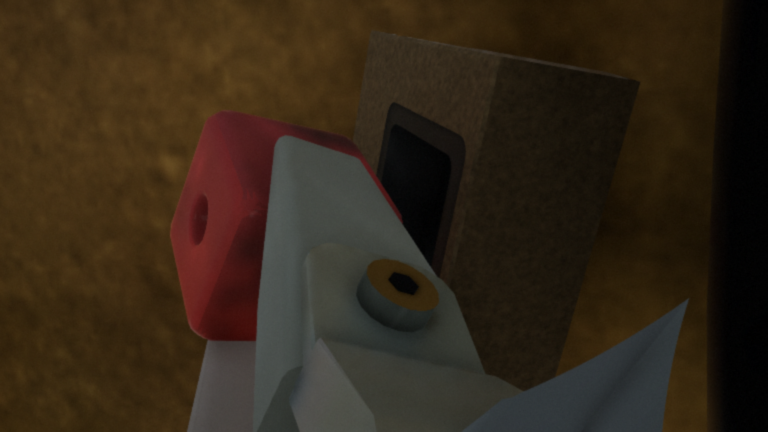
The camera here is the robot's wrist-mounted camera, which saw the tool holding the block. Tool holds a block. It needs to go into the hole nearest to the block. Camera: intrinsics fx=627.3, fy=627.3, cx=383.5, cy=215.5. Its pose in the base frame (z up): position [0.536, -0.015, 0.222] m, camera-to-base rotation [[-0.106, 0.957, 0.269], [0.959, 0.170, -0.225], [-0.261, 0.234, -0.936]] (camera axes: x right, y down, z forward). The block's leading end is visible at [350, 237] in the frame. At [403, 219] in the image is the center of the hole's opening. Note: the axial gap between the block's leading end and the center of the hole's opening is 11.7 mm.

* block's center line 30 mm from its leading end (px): [214, 221]
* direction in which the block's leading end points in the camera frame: [0.83, 0.12, 0.54]
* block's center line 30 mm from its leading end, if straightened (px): [207, 228]
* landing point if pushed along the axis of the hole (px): [401, 240]
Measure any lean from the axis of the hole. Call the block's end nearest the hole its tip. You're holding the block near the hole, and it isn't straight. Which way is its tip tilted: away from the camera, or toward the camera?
away
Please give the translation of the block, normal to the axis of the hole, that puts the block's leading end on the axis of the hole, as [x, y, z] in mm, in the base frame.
[-4.7, -0.2, -0.9]
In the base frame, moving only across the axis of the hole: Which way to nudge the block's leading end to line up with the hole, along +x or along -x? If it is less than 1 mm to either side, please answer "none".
-x
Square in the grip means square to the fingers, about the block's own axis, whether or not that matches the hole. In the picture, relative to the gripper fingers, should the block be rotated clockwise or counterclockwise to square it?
It should be rotated counterclockwise.
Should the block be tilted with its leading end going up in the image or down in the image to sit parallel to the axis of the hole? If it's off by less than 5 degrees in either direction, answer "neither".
neither
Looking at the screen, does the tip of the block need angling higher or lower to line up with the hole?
Higher
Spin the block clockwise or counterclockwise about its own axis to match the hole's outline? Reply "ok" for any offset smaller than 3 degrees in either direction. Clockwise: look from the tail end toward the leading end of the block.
counterclockwise
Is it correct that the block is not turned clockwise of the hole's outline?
No
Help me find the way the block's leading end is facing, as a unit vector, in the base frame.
[0.17, 0.69, -0.70]
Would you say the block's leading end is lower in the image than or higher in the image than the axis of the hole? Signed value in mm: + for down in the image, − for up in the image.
4.7
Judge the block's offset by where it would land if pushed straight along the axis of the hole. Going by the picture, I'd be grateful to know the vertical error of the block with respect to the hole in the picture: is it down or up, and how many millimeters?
Down, 4.7 mm
